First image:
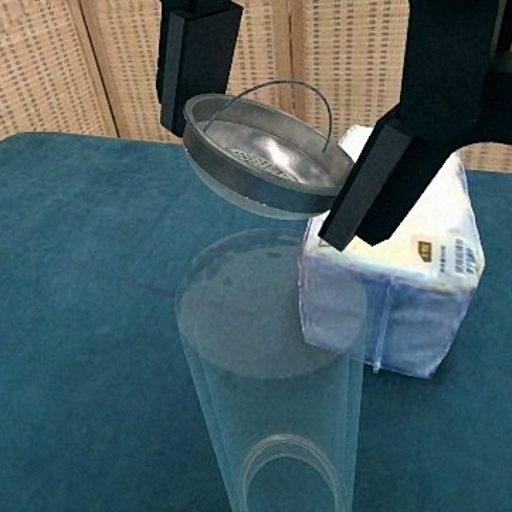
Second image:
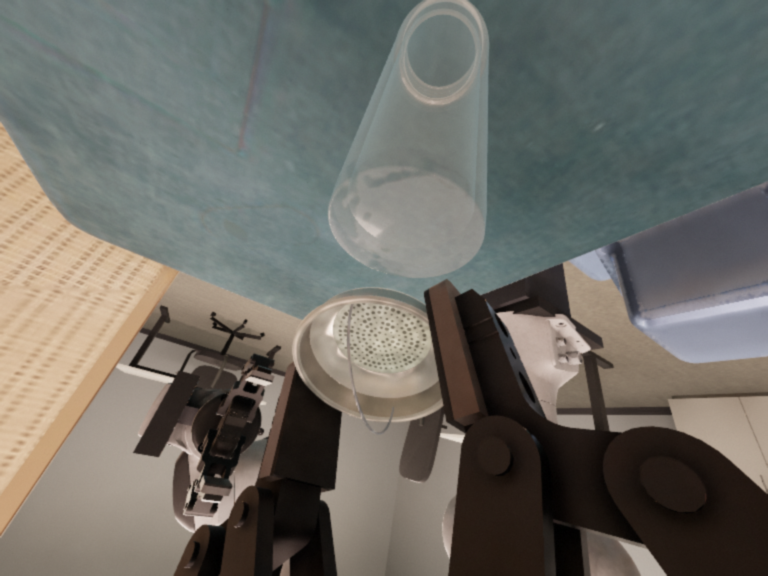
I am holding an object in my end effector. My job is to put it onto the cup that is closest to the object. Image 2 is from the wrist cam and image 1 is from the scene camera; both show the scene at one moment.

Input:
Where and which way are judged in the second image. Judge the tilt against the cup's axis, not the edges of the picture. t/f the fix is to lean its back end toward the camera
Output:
false
